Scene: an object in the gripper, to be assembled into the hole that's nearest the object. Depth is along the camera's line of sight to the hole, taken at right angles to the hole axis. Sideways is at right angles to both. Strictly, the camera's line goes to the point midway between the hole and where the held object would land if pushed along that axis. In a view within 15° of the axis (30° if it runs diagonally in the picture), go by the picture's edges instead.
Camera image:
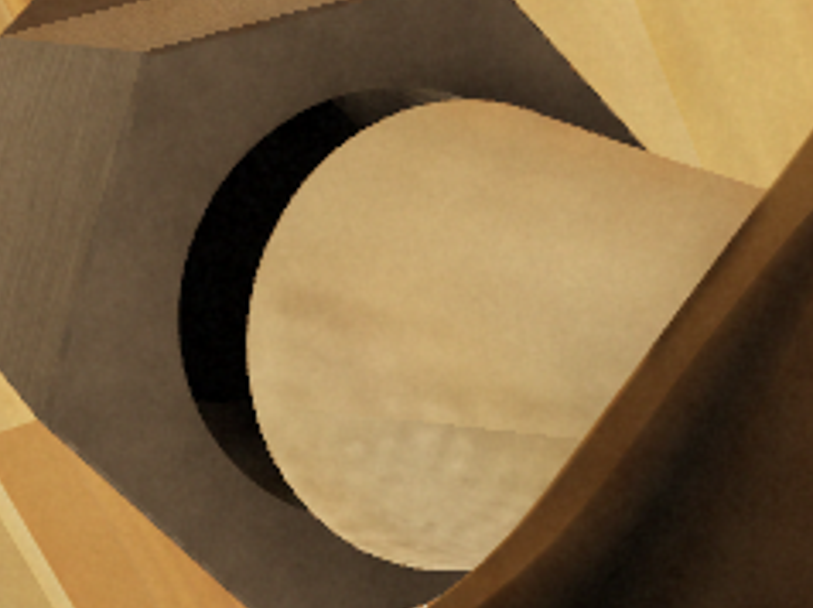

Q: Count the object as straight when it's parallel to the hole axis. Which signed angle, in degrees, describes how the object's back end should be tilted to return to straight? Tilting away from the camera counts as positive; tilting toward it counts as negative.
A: -3°
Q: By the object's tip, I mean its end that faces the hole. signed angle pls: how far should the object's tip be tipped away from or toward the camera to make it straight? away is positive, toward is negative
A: +3°
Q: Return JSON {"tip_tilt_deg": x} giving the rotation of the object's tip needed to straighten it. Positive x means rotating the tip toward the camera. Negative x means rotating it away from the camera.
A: {"tip_tilt_deg": -3}
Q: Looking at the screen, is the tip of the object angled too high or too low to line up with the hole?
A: Too low
